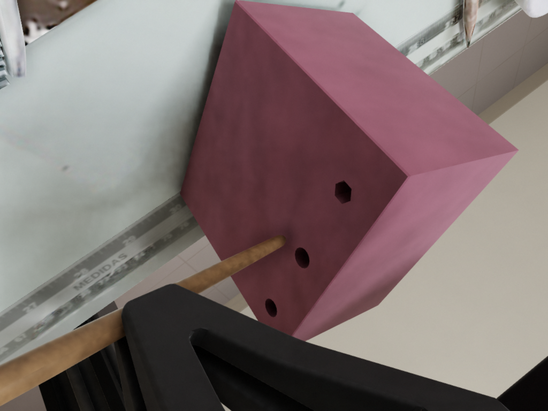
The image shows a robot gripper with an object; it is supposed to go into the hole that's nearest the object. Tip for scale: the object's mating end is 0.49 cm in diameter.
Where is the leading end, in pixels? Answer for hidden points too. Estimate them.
(282, 239)

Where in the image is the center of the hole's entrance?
(302, 257)

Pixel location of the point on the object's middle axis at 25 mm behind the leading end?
(234, 264)

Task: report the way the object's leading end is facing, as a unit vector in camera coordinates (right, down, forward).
[0.56, -0.22, 0.80]

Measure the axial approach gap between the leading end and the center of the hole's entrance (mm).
1.7

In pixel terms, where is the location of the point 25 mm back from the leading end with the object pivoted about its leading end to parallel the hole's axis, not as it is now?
(217, 258)

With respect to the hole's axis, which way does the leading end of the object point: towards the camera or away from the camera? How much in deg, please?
16° away

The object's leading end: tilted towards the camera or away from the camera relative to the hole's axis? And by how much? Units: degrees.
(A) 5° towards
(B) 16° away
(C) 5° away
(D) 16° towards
B

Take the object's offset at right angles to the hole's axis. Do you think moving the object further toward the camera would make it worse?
No

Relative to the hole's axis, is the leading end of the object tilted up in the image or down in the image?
Up

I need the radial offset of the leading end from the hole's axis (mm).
8.9
